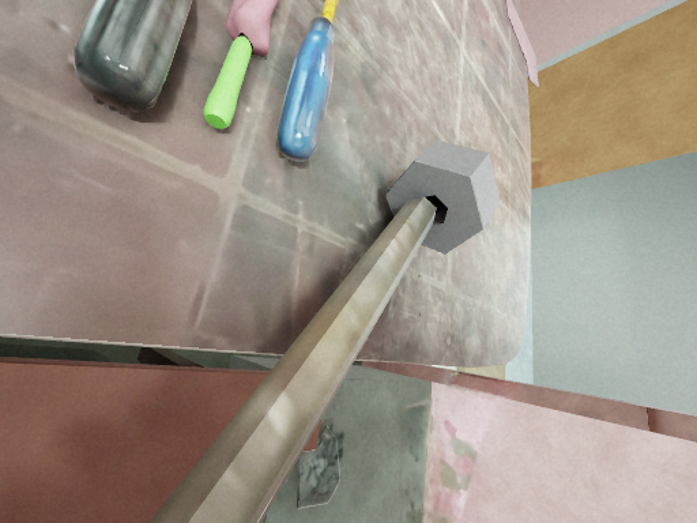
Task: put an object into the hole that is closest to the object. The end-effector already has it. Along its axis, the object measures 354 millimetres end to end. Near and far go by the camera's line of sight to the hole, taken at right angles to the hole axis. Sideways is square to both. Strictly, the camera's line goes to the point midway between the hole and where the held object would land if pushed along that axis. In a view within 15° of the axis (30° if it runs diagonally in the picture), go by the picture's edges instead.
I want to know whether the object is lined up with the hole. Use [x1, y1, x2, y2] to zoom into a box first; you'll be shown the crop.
[330, 130, 470, 270]
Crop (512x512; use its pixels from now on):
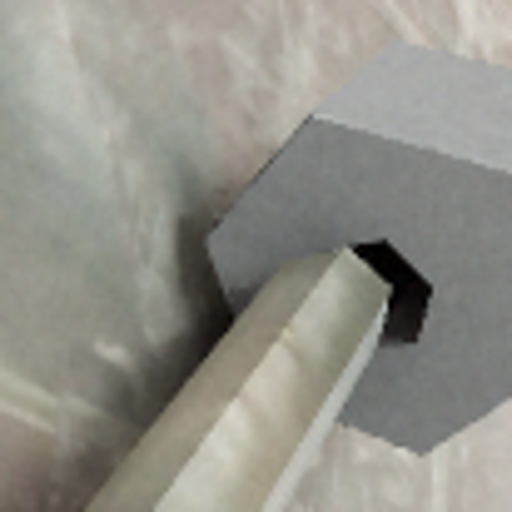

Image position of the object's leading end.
[335, 297]

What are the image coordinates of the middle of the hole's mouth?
[370, 297]

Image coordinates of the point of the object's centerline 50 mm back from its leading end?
[238, 440]

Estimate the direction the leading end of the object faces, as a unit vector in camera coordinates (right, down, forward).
[0.46, -0.54, 0.71]

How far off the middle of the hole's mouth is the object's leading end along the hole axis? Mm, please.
3.2 mm

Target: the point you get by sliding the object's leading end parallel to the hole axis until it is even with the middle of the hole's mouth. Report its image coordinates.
[342, 289]

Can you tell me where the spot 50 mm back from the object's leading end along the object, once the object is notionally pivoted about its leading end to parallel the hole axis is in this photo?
[198, 450]

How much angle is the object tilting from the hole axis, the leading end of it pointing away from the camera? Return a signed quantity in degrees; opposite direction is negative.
7.4

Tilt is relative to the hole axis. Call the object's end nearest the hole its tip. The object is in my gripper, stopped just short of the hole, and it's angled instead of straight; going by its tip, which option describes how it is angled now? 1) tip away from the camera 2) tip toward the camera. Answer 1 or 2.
1

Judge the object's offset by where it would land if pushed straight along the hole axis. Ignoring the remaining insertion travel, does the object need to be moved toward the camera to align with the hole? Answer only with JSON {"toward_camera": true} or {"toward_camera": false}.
{"toward_camera": true}

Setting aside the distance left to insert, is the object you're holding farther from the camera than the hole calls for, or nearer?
Farther

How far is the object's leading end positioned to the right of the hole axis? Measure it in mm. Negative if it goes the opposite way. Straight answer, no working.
-4.8

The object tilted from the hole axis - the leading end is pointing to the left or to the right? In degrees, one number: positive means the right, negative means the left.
-4.0
